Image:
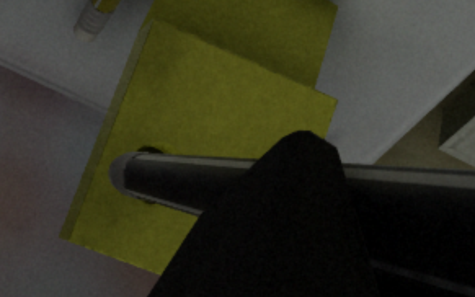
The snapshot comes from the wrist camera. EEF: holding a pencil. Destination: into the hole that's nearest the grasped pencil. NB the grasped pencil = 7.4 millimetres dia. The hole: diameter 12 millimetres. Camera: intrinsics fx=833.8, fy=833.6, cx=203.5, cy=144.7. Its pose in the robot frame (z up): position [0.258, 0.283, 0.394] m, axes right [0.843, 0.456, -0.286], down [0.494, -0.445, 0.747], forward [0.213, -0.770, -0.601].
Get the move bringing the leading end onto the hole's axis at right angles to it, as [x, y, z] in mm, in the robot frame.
[7.3, 1.9, -3.8]
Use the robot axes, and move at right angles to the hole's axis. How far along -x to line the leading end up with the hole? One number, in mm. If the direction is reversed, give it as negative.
-7.3
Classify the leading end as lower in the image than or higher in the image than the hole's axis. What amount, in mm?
0.2 mm lower
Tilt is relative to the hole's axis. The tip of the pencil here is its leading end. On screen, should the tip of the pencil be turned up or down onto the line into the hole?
down
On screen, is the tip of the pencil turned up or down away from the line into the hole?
up
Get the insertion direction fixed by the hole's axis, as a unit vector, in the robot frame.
[0.00, -0.89, -0.45]
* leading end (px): (126, 172)
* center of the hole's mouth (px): (158, 173)
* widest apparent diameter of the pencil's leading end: 39 px
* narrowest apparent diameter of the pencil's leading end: 37 px
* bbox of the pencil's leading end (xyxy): [107, 153, 145, 192]
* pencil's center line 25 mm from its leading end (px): (159, 178)
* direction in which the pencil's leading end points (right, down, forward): [-0.28, 0.00, 0.96]
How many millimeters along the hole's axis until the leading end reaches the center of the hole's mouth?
Can't tell exactly when looking along the axis: about 7 to 24 mm. A look from the side would help.
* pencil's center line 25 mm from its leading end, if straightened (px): (159, 168)
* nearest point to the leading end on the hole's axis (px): (174, 172)
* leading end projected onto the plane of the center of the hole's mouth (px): (114, 174)
